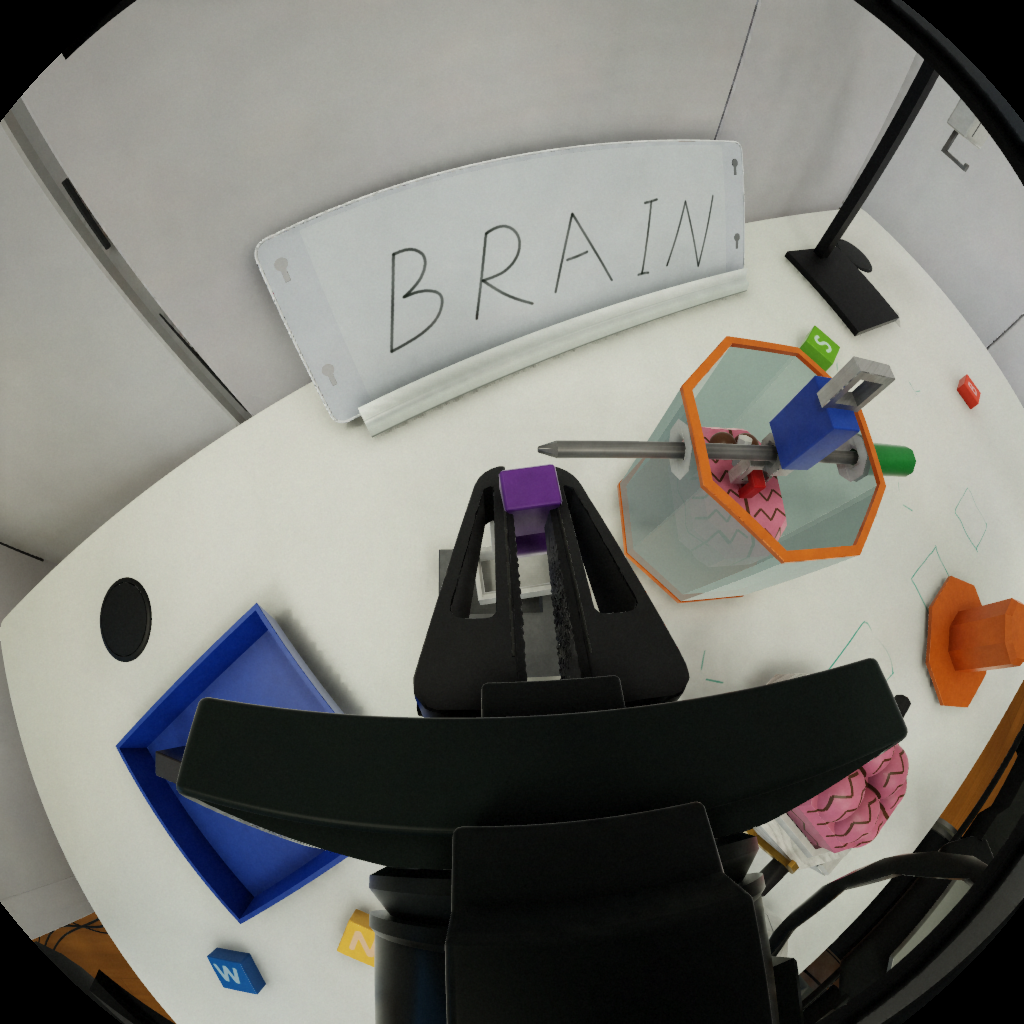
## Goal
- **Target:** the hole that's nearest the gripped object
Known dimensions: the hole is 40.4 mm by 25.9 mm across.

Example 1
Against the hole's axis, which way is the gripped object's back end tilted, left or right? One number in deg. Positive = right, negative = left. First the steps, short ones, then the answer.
Bottom at x=517, y=575
50 mm back along its center line: x=521, y=547
If it were straight, that would be at x=522, y=549
The difference has a component of 1.0 px left
At about 2.8 px/mm, that's 1.0 / 2.8 = 0.4 mm
Its back end leans asin(0.4 / 50) = 0° that way
=> 0
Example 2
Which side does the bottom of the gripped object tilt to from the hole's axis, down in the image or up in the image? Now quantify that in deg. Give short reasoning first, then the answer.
Bottom at x=517, y=575
50 mm back along its center line: x=521, y=547
If it were straight, that would be at x=522, y=549
The difference has a component of 2.5 px up in the image
At about 2.72 px/mm, that's 2.5 / 2.72 = 0.9 mm
Its back end leans asin(0.9 / 50) = 1° that way, so its bottom points down in the image
=> 1° down
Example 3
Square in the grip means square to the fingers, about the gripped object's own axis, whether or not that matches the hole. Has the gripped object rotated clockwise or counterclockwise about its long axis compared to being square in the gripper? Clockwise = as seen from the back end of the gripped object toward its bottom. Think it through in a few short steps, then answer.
Across its bottom, its midline runs from x=476, y=581 to x=557, y=568
Square in the fingers, that would run from x=476, y=576 to x=557, y=573
So it's rolled about 7° counterclockwise
=> Counterclockwise
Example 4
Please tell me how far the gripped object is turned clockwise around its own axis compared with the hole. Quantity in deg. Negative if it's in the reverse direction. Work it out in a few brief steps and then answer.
Across its bottom, its midline runs from x=476, y=581 to x=557, y=568
Matched to the hole, that would run from x=476, y=575 to x=557, y=573
So it's rolled about 7° counterclockwise
=> -7
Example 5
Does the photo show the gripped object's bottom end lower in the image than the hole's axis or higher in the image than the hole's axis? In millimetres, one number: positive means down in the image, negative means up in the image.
-4.4
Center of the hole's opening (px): x=499, y=586
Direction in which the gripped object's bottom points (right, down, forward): [-0.02, 0.34, 0.94]
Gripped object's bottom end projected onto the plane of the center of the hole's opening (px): x=516, y=577
